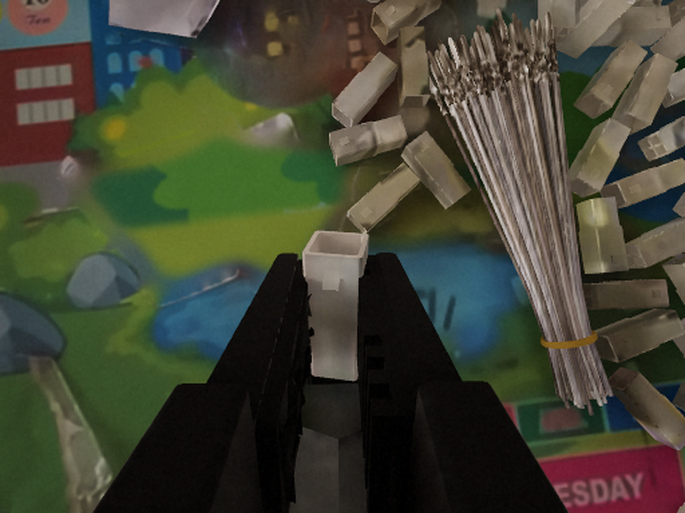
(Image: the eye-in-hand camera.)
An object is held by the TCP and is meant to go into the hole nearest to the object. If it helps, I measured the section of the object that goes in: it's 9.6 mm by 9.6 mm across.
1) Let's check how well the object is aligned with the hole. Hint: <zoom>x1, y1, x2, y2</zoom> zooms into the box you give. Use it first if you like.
<zoom>170, 170, 450, 450</zoom>
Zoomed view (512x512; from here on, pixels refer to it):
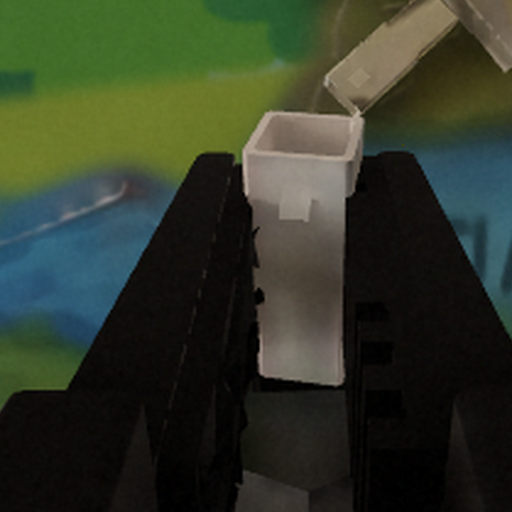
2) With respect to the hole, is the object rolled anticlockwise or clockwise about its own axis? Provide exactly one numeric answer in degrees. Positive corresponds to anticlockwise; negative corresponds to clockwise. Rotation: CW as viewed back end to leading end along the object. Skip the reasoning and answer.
-11.3
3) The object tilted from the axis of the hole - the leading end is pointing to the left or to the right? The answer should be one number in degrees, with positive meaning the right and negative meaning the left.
-0.2
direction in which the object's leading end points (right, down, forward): [0.00, 0.89, 0.45]
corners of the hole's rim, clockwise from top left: (254, 341), (354, 339), (363, 389), (247, 392)
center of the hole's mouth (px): (304, 363)
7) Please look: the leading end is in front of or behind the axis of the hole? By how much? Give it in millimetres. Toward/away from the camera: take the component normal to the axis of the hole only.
2.2 mm in front
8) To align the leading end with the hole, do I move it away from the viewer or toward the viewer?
away
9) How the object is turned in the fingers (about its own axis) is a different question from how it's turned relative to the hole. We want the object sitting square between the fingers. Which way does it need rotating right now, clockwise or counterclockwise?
It needs rotating counterclockwise, by 10.0°.
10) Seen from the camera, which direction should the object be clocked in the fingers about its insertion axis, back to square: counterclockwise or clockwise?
counterclockwise
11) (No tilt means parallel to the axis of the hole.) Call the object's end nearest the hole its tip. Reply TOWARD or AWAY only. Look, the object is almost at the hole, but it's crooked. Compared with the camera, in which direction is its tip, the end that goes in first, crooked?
AWAY
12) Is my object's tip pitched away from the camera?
Yes.
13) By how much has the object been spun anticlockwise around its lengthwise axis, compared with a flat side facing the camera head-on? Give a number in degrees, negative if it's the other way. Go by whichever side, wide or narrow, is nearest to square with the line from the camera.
-10.5
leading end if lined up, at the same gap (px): (304, 342)
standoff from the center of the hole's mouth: 2.5 mm
